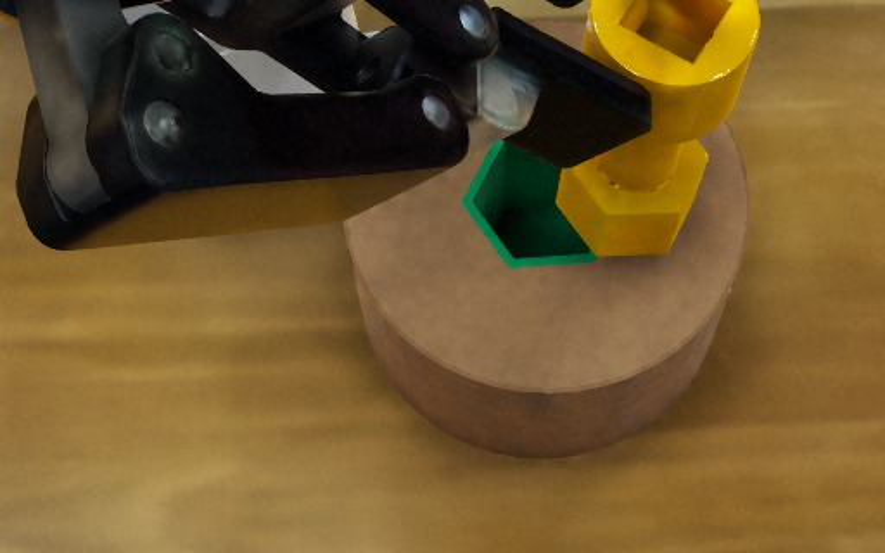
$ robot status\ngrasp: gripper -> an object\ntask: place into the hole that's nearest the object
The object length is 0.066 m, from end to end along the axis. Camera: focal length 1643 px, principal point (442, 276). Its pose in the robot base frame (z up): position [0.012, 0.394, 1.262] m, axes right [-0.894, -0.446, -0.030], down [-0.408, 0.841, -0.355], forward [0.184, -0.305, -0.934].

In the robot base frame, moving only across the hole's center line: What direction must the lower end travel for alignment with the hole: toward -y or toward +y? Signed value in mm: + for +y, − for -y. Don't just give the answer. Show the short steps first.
Move to the right ≈ -16.1 mm, along [-0.95, -0.31, 0.00]
Move away from the viewer ≈ -0.3 mm, along [0.31, -0.95, 0.00]
y: -16.1 × -0.31 + -0.3 × -0.95 = 5.3 mm
Answer: +5.3
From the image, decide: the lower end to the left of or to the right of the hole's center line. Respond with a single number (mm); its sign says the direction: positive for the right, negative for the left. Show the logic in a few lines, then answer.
Lower end at (624, 201), hole at (545, 196)
Gap along the axis ≈ 2.0 mm
Pushed straight in, it lands at (624, 204)
Its miss has a component of 78.9 px to the right
Scale that way ≈ 4.89 px/mm
Offset = 78.9 / 4.89 = 16.1 mm
Answer: +16.1
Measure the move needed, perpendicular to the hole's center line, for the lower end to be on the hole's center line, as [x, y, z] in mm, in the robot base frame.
[15.2, 5.3, 0.0]
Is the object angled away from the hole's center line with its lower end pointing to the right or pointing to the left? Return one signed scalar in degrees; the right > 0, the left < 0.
-2
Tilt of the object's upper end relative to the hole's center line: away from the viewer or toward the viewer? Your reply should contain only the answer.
away
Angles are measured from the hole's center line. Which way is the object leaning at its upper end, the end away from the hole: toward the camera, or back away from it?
Back away from it
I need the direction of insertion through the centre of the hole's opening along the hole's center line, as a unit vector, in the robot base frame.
[0.00, 0.00, -1.00]
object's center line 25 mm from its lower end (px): (641, 138)
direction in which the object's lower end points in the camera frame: [-0.02, 0.43, 0.90]
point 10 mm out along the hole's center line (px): (546, 176)
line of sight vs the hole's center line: 24°
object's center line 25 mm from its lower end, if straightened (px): (634, 148)
